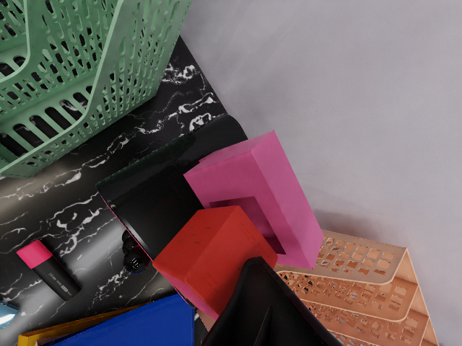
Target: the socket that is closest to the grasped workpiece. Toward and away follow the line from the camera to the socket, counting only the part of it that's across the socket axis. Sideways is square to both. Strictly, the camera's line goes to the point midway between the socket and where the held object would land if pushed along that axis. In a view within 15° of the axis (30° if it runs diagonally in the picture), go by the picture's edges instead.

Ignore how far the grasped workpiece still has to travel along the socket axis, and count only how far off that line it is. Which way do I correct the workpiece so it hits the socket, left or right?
right
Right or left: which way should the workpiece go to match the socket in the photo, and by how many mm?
Right, 3.9 mm
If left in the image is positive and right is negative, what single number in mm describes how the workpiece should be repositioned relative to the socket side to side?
-3.9 mm
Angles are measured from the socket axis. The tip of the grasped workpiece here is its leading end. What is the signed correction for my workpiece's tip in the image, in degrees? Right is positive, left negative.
3°
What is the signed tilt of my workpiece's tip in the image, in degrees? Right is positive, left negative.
-3°
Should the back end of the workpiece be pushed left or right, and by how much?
Left, 3°
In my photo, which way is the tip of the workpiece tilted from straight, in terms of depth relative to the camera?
Toward the camera
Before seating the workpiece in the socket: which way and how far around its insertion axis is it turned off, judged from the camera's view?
counterclockwise 3°
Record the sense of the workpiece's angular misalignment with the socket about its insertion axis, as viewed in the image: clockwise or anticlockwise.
anticlockwise
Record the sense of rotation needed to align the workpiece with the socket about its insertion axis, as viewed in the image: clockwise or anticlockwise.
clockwise
